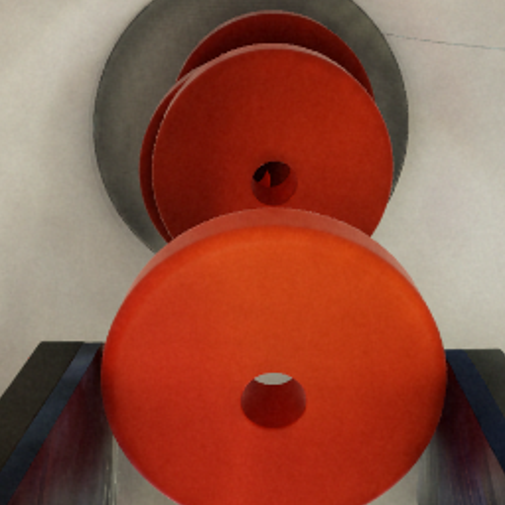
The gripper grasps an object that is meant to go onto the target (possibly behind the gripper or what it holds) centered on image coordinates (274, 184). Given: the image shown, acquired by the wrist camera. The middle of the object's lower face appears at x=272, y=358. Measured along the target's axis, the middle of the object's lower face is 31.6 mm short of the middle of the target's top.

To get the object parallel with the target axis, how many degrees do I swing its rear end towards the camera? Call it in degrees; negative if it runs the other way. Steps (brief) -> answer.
Leading end at x=272, y=358
10 mm back along its center line: x=273, y=402
If it were straight, that would be at x=278, y=409
The difference has a component of 6.8 px closer to the camera
At about 7.64 px/mm, that's 6.8 / 7.64 = 0.9 mm
Its rear end leans asin(0.9 / 10) = 5° that way, so its leading end points farther from the camera
Final answer: -5
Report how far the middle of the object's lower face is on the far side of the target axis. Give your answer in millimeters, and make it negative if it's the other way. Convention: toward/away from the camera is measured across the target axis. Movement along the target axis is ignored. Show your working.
Leading end at x=272, y=358, target at x=274, y=184
Gap along the axis ≈ 31.6 mm
Pushed straight on, it lands at x=260, y=253
Its miss has a component of 66.2 px farther from the camera
Scale that way ≈ 6.13 px/mm
Offset = 66.2 / 6.13 = 10.8 mm
Final answer: 10.8
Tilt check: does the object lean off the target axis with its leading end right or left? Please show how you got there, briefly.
Leading end at x=272, y=358
10 mm back along its center line: x=273, y=402
If it were straight, that would be at x=278, y=409
The difference has a component of 3.9 px left
At about 9.46 px/mm, that's 3.9 / 9.46 = 0.4 mm
Its rear end leans asin(0.4 / 10) = 2° that way, so its leading end points right
Final answer: Right
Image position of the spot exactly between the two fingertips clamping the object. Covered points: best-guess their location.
x=271, y=418
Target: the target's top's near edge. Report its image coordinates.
x=254, y=53
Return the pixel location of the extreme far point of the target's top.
x=290, y=291
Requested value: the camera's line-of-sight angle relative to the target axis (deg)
18°
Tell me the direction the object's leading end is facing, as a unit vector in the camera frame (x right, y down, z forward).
[0.00, -0.45, 0.89]
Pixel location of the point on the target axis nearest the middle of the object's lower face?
x=293, y=271
